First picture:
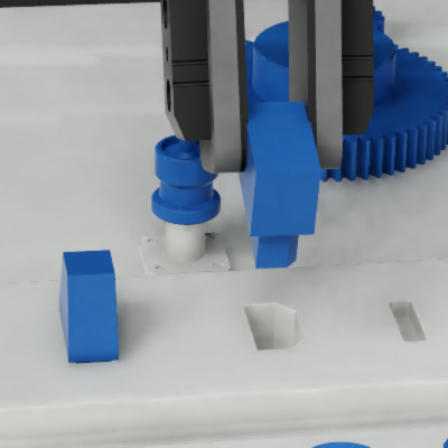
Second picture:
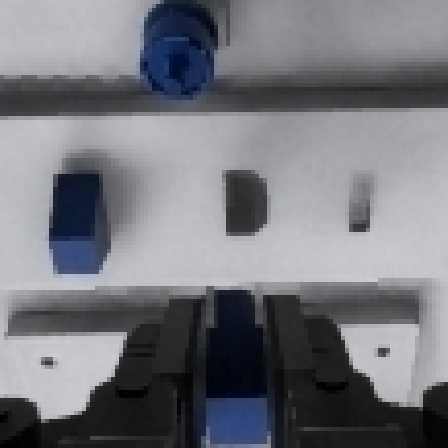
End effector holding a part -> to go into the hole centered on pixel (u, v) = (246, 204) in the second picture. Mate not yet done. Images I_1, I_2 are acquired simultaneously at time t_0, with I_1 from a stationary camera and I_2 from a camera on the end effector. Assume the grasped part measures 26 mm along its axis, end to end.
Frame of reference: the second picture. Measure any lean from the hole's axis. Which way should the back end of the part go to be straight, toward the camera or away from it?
Toward the camera, by 13.1°.
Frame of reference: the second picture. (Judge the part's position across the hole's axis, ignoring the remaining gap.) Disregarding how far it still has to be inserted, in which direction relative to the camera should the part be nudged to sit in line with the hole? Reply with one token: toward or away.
toward
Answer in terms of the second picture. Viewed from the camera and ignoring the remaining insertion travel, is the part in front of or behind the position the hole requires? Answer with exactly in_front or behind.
behind
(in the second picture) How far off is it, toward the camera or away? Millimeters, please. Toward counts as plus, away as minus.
-9.7 mm
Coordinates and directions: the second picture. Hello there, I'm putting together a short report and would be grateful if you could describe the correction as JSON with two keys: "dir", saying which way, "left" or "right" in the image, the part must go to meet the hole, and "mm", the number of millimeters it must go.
{"dir": "right", "mm": 2.8}
